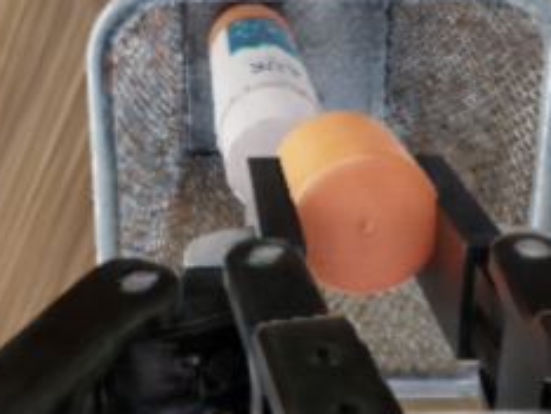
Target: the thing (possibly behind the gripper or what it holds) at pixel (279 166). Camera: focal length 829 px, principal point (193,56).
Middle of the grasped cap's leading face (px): (338,176)
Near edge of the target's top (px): (263,118)
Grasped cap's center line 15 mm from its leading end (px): (354,205)
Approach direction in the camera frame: [0.00, -0.29, 0.96]
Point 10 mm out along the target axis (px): (284,186)
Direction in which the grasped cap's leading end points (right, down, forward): [-0.02, -0.22, 0.98]
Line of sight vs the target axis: 25 deg
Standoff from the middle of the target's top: 15 mm
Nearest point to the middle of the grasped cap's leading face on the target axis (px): (287,197)
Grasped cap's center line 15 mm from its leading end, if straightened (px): (352,210)
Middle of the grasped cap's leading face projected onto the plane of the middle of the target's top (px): (326,147)
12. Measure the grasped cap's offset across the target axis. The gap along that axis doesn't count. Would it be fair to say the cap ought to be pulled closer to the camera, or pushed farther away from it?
pushed
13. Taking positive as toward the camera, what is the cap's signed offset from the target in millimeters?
+1 mm
